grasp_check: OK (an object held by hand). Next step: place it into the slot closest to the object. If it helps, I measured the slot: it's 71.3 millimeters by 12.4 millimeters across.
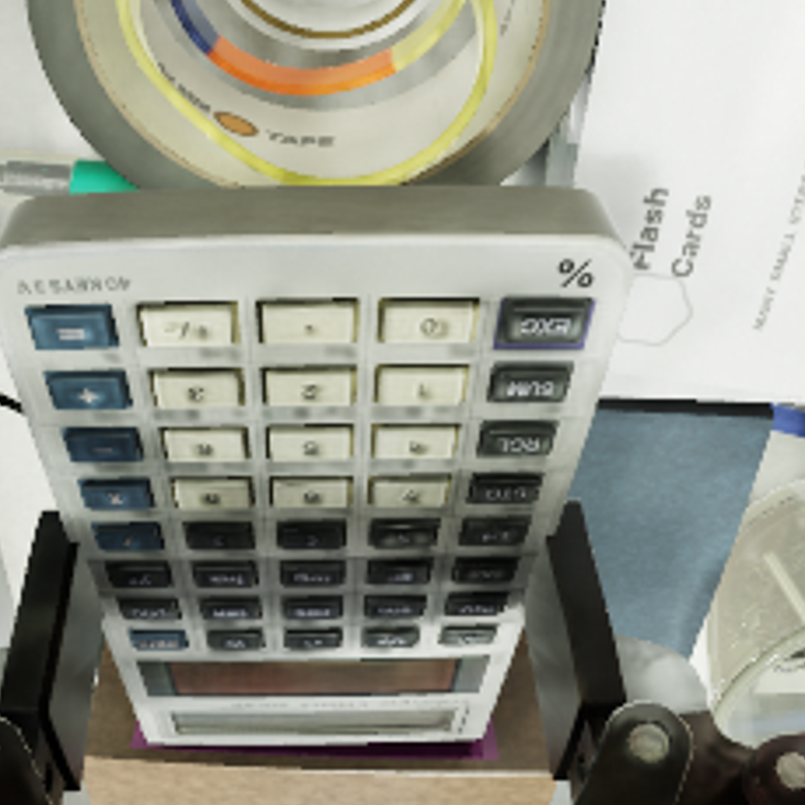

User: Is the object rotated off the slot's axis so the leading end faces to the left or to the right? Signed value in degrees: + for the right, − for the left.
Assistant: 0

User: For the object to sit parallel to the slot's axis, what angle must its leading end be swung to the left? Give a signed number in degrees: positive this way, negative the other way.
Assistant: 0

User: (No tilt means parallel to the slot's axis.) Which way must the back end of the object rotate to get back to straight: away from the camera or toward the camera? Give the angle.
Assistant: Away from the camera, 15°

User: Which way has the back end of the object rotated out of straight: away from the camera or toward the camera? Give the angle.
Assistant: Toward the camera, 15°

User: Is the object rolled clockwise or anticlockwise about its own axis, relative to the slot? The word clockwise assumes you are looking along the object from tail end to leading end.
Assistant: Anticlockwise

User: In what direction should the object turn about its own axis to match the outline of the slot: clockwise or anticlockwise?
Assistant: Clockwise
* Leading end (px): (314, 720)
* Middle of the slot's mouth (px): (315, 731)
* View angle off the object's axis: 23°
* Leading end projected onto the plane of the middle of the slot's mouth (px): (314, 730)
